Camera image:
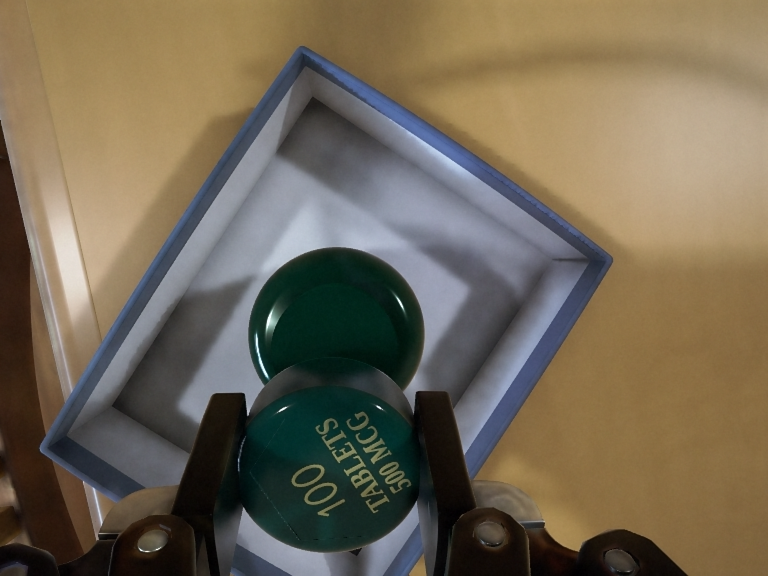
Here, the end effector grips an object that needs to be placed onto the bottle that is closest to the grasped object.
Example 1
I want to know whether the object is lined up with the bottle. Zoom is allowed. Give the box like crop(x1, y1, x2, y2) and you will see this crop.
crop(120, 106, 590, 576)
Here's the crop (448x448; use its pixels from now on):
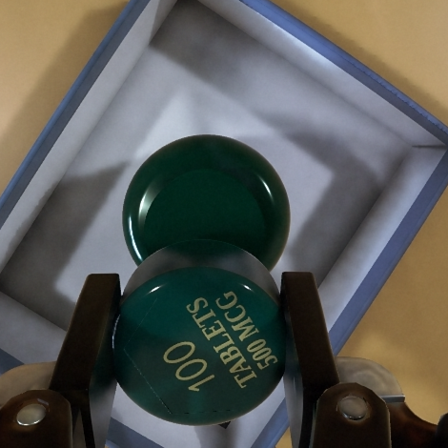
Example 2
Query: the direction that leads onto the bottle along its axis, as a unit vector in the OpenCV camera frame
[-0.05, -0.06, 1.00]
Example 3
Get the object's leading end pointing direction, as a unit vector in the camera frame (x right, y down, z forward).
[-0.05, -0.28, 0.96]
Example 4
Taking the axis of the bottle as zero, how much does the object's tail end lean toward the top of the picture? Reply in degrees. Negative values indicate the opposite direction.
-13
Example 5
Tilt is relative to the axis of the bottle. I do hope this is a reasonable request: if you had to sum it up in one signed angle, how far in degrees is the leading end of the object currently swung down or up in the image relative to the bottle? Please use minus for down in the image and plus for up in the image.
+13°
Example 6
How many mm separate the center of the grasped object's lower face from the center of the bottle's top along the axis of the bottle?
Can't tell exactly from nearly end-on: probably 3 to 19 mm. A look from the side would help.
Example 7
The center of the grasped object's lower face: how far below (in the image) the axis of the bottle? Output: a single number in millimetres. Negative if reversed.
18.7
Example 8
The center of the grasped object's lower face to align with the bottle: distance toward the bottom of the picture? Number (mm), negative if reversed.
-18.7
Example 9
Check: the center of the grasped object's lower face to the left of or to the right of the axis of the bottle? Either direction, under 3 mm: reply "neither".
neither
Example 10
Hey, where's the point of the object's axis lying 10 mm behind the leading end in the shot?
(200, 334)
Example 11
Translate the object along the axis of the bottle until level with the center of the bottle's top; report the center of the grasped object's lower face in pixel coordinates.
(202, 304)
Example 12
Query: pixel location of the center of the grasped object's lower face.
(202, 312)
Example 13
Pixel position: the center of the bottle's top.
(204, 232)
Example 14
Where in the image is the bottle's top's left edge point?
(143, 233)
